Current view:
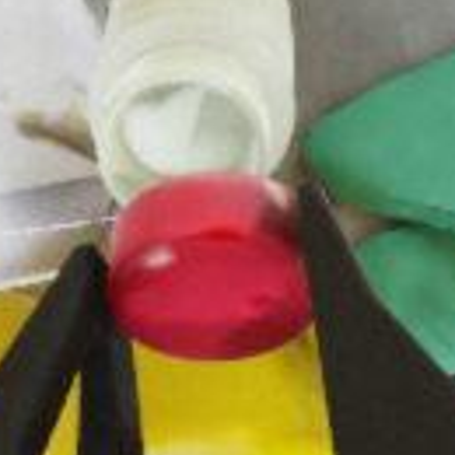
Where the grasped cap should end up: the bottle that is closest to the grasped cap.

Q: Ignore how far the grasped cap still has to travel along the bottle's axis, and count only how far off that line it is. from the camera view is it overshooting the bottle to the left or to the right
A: to the right

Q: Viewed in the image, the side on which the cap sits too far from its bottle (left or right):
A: Right

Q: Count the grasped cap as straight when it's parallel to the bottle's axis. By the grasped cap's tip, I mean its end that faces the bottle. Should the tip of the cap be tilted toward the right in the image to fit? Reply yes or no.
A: yes

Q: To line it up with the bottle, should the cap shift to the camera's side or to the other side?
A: the camera's side

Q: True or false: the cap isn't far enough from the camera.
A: False

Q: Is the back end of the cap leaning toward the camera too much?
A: No

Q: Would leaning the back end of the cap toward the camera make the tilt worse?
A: No
